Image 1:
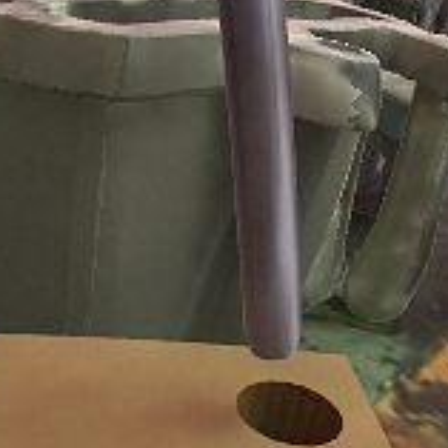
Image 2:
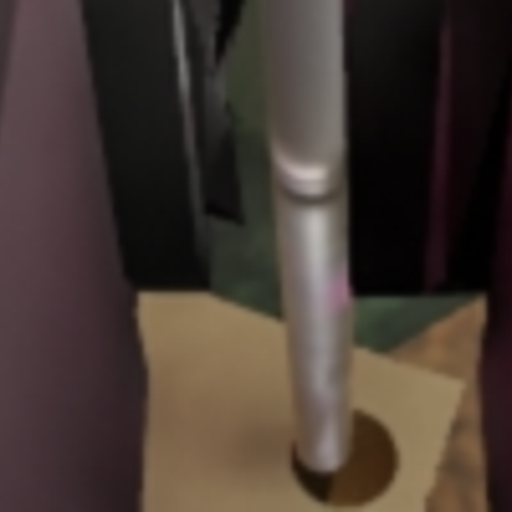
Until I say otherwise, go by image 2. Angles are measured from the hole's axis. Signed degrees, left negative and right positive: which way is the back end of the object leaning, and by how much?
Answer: -12°

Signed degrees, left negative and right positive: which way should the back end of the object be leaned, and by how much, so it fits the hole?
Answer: +12°

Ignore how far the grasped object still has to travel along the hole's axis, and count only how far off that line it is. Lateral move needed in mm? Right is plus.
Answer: 3.8 mm

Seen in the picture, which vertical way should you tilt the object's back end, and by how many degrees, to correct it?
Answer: Down, 7°

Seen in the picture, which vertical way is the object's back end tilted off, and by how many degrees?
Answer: Up, 7°

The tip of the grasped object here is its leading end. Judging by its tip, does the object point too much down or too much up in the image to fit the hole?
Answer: down
